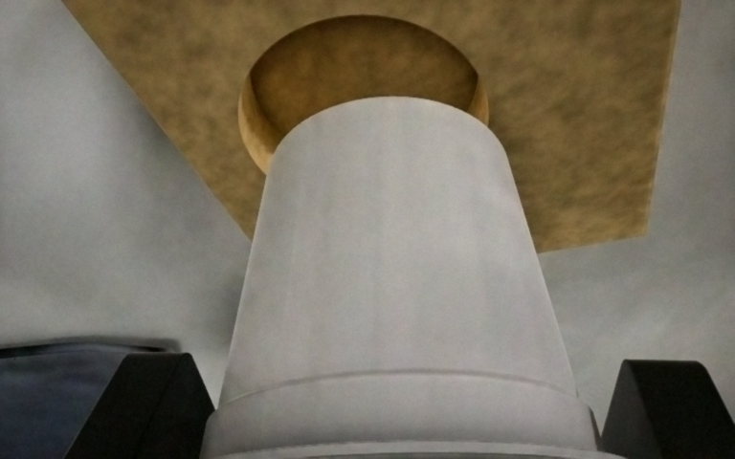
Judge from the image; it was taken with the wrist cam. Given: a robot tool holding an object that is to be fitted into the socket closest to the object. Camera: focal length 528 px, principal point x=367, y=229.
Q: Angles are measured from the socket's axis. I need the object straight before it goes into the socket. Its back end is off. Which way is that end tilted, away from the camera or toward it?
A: Away from the camera.
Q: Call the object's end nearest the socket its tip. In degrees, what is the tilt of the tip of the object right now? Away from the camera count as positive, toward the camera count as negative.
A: -6°
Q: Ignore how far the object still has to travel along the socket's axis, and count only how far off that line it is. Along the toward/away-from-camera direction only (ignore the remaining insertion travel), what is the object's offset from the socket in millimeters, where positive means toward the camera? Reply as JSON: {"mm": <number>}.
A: {"mm": 3.2}
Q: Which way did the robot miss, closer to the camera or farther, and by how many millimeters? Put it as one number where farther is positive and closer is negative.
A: -3.2 mm
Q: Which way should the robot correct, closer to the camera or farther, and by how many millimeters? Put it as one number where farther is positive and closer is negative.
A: +3.2 mm
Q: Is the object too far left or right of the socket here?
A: right
